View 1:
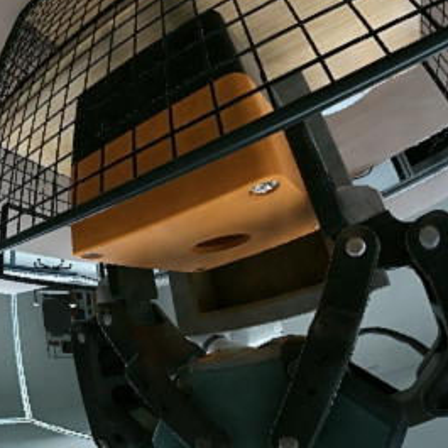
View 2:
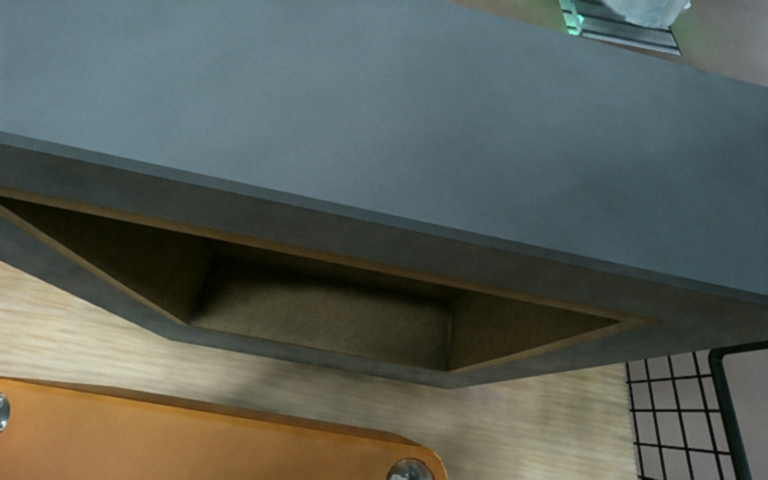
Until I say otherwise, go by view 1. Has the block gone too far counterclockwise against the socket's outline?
Yes

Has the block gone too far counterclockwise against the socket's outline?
Yes

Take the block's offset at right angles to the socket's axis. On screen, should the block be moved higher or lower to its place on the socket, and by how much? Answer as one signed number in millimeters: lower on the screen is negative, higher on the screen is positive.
-22 mm

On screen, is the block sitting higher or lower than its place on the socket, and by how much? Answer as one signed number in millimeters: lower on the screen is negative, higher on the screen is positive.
+22 mm

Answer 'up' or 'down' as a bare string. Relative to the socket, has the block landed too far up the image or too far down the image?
up
